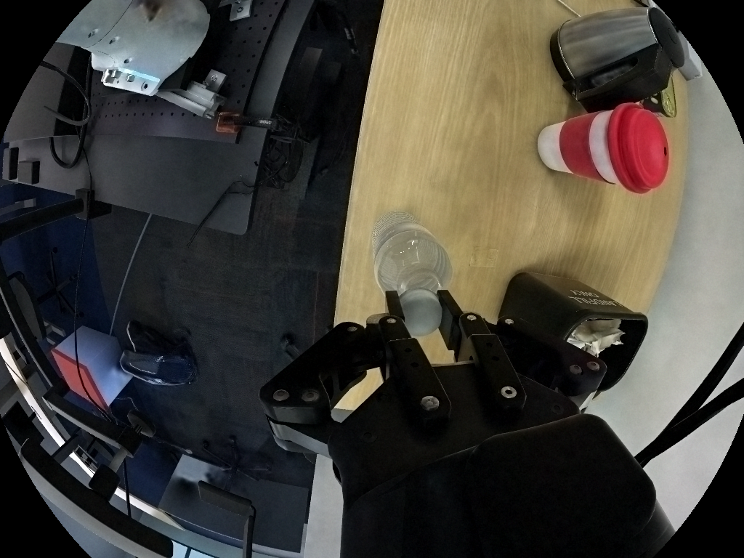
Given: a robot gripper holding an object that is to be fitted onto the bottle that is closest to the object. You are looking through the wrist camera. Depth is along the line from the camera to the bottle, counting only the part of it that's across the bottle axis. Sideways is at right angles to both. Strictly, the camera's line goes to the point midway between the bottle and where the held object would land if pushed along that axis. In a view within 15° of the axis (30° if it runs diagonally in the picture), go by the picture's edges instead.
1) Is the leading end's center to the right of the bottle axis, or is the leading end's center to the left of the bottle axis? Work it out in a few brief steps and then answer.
Leading end at [417, 308], bottle at [423, 291]
Gap along the axis ≈ 19.5 mm
Pushed straight on, it lands at [412, 295]
Its miss has a component of 10.8 px to the left
Scale that way ≈ 1.46 px/mm
Offset = 10.8 / 1.46 = 7.4 mm
=> Left
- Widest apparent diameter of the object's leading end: 47 px
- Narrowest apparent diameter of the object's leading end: 41 px
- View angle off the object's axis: 30°
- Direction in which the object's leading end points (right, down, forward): [-0.02, -0.37, 0.93]
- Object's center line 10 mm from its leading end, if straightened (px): [420, 316]
